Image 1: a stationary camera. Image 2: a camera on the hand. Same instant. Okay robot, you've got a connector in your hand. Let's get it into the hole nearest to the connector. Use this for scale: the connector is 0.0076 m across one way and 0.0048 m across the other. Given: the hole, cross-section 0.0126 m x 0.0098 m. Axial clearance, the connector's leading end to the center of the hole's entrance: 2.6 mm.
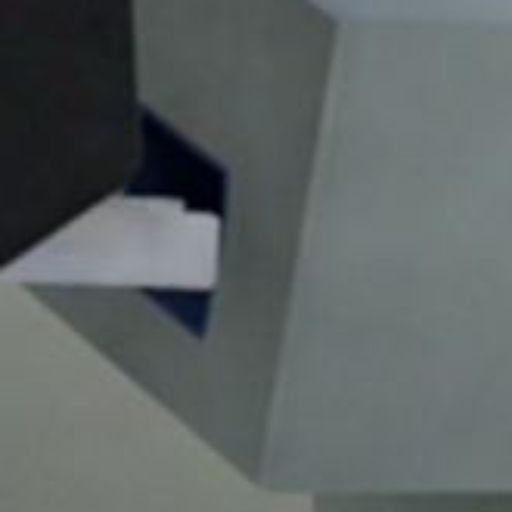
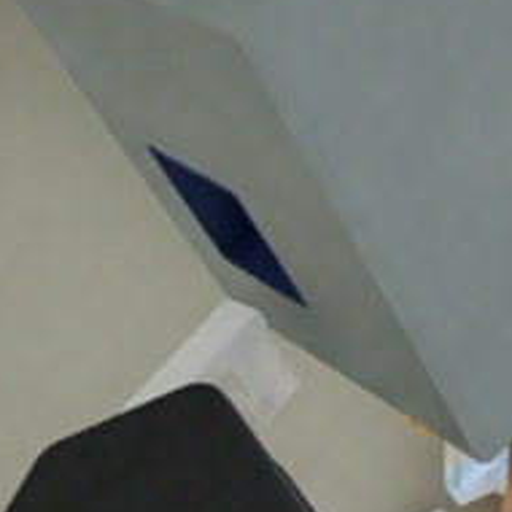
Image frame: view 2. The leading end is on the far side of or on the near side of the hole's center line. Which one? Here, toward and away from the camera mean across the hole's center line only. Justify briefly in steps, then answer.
View 2: leading end at x=270, y=337, hole at x=228, y=228
View 1: leading end at x=200, y=244, hole at x=171, y=220
Let g be the gap along the axis, d the offset away from view 2's camera, and s the offset to the right in view 2
s ≈ 7.6 mm
In view 2 it looks 3.7 mm out along the axis: 0.97 g + 0.23 d - 0.01 s = 3.7
In view 1 it looks 1.3 mm across the axis (down is positive): 0.89 d - 0.45 s = 1.3
Solving: g = 2.6 mm, d = 5.3 mm
So: Far side
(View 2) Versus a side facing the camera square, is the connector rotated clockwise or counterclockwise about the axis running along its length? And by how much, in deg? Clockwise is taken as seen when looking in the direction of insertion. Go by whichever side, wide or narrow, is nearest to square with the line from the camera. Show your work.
Across its leading end, its midline runs from x=242, y=302 to x=297, y=370
Square to the camera, that would run from x=233, y=302 to x=307, y=372
So it's rolled about 31° clockwise
So: Clockwise, 31 degrees
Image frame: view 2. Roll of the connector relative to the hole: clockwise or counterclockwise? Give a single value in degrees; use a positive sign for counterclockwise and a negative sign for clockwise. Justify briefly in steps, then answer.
Across its leading end, its midline runs from x=242, y=302 to x=297, y=370
Matched to the hole, that would run from x=250, y=307 to x=289, y=366
So it's rolled about 16° counterclockwise
So: 16
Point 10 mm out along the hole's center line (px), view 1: x=18, y=218
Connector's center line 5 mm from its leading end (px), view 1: x=122, y=241
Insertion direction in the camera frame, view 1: [0.84, 0.04, 0.54]
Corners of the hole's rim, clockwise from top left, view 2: x=149, y=148, x=234, y=195, x=306, y=307, x=224, y=257
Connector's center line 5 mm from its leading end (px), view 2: x=225, y=385
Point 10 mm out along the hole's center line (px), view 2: x=132, y=329
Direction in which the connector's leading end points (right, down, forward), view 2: [0.68, -0.71, 0.17]
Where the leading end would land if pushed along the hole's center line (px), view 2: x=293, y=312
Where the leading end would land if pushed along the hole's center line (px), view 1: x=239, y=244
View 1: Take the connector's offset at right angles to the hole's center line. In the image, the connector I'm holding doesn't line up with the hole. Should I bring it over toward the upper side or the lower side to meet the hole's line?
upper
